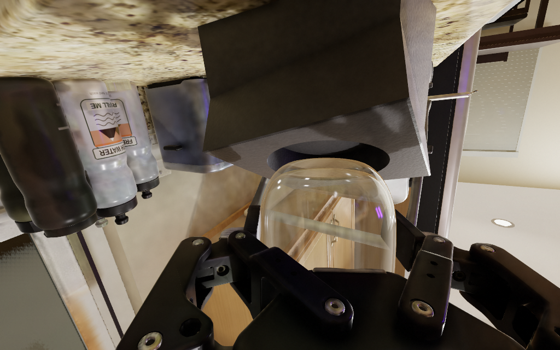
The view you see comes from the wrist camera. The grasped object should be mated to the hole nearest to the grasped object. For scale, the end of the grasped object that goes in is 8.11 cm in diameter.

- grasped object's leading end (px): (324, 164)
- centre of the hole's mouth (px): (325, 164)
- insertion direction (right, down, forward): [0.05, -0.96, 0.28]
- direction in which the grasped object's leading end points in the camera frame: [0.03, -0.99, 0.14]
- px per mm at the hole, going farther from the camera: 0.4
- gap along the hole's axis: 4.2 mm
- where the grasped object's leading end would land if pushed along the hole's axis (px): (324, 158)
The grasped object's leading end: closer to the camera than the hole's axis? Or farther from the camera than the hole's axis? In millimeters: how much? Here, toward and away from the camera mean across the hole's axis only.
Hard to tell from this view: probably between 16.0 mm closer and 6.0 mm closer. I'd look again from closer, or from another side.
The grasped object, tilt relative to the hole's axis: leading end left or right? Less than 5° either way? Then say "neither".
neither
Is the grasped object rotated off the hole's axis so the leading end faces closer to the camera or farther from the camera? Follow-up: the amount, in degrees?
8° closer
